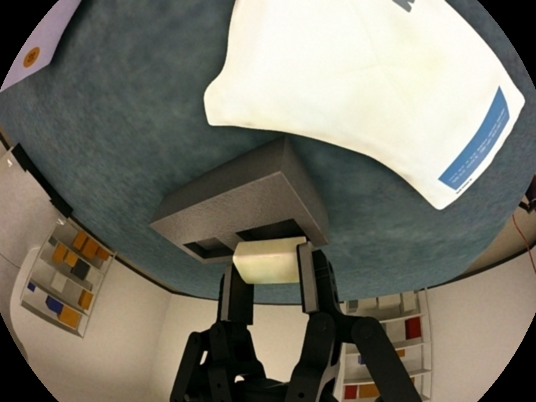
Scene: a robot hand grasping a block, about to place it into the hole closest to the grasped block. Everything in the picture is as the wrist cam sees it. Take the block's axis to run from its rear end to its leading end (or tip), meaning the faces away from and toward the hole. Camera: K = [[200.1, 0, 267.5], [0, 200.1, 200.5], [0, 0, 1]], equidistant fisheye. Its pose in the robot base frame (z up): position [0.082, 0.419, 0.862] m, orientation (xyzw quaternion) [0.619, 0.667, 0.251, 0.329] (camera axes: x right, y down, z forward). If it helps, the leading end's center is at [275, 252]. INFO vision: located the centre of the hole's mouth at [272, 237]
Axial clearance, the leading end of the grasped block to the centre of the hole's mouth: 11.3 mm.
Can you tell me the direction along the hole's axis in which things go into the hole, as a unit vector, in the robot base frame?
[0.00, 0.00, -1.00]
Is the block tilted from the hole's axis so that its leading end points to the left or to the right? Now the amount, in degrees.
2° right
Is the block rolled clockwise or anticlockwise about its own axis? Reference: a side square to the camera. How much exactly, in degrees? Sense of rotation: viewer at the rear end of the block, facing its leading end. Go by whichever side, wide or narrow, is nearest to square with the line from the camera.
20° anticlockwise
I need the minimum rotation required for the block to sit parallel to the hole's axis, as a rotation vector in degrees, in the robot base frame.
[-2, 18, 0]
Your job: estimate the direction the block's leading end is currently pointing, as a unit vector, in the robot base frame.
[0.30, 0.03, -0.95]
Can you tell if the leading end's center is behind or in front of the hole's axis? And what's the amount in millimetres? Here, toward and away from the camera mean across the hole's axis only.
0.7 mm in front
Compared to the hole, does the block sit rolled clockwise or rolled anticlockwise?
clockwise
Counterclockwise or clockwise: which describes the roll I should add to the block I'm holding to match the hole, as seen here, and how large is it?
Counterclockwise, 15°.
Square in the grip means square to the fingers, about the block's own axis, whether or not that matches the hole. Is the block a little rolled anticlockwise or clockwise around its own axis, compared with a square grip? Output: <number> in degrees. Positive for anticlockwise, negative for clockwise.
-15
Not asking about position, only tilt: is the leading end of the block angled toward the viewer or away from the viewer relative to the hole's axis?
away
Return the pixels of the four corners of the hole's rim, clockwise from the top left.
[234, 232], [293, 218], [311, 241], [257, 251]
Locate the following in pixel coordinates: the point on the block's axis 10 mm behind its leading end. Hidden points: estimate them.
[273, 264]
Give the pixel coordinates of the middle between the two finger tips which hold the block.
[272, 267]
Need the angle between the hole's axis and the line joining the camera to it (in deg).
59
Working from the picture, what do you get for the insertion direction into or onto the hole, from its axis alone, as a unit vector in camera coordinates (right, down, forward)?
[0.13, -0.74, 0.66]
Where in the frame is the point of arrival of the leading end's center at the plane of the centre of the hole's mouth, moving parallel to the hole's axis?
[277, 237]
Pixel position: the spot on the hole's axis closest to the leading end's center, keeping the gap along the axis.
[270, 252]
